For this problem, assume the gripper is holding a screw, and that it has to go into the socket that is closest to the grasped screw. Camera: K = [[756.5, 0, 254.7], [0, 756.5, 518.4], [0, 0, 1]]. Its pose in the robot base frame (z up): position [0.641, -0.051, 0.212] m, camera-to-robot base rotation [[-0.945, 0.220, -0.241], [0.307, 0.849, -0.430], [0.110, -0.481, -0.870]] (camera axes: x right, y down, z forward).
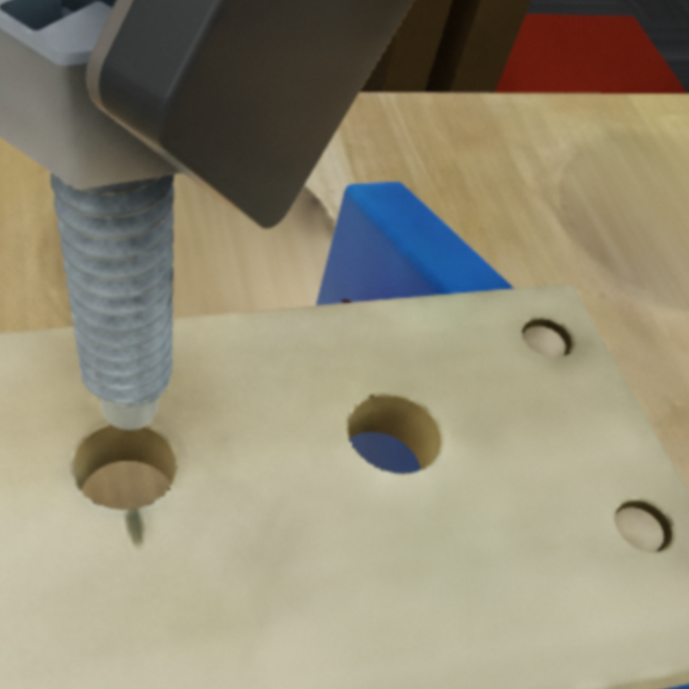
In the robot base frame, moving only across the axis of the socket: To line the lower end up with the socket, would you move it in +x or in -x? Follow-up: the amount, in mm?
1 mm +x
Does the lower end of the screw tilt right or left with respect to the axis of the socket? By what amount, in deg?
1° right
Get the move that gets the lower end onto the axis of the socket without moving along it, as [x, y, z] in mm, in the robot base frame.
[1.4, 1.7, 0.0]
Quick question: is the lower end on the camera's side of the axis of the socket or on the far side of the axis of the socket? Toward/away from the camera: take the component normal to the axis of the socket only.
far side
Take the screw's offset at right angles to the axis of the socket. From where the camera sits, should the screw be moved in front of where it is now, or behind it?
in front
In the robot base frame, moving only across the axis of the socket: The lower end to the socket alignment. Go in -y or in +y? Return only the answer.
+y
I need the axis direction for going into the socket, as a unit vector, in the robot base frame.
[0.00, 0.00, -1.00]
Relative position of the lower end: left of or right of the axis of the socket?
right
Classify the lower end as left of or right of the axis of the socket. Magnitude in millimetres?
1 mm right
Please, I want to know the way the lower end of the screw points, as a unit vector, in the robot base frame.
[-0.01, -0.01, -1.00]
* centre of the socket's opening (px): (124, 464)
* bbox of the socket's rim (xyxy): [72, 423, 175, 508]
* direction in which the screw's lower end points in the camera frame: [-0.10, 0.47, 0.88]
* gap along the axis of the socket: 10 mm
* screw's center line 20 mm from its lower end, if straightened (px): (123, 296)
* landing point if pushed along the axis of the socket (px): (132, 452)
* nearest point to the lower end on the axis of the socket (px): (121, 421)
